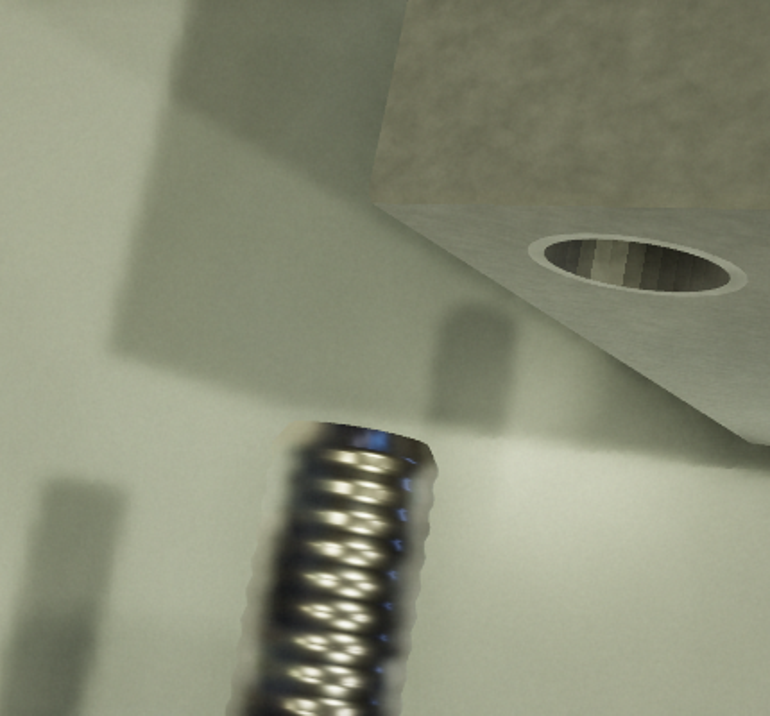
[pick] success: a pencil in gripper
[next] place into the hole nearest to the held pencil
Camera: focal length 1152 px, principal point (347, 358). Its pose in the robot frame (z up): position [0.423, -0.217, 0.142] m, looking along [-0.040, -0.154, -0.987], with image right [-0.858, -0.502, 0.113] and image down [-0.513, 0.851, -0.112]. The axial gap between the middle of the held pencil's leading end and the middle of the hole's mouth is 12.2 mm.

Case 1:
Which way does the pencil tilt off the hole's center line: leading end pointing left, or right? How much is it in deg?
Left, 2°

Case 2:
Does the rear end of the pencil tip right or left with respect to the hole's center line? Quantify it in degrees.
Right, 2°
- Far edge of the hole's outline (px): (622, 286)
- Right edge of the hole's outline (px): (728, 283)
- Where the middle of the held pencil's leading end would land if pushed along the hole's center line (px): (406, 201)

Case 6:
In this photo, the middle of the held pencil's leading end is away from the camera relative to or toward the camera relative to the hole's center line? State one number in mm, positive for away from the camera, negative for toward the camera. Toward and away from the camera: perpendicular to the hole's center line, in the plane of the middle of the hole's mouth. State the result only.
-5.2

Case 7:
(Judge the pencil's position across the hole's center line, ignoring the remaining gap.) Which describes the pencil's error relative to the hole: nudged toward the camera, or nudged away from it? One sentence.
It's nudged toward the camera.
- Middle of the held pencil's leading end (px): (358, 436)

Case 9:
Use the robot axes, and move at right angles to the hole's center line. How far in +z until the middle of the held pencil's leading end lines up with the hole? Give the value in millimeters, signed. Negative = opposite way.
-2.4
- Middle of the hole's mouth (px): (634, 267)

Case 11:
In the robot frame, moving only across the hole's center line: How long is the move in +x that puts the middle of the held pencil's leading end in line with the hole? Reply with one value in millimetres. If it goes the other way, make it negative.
-12.4

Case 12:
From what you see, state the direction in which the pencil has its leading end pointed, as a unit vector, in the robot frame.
[0.35, -0.94, -0.06]

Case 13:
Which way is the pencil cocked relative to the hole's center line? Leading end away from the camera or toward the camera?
Away

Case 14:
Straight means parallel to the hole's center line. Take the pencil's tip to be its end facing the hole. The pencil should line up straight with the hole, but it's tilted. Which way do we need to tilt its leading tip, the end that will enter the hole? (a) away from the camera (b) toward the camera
b

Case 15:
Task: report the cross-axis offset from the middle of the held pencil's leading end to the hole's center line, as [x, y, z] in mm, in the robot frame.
[-12.4, -4.2, -2.4]
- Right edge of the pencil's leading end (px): (442, 449)
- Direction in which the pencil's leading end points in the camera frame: [0.17, -0.97, 0.19]
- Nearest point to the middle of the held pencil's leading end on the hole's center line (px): (596, 489)
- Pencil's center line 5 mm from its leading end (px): (342, 536)
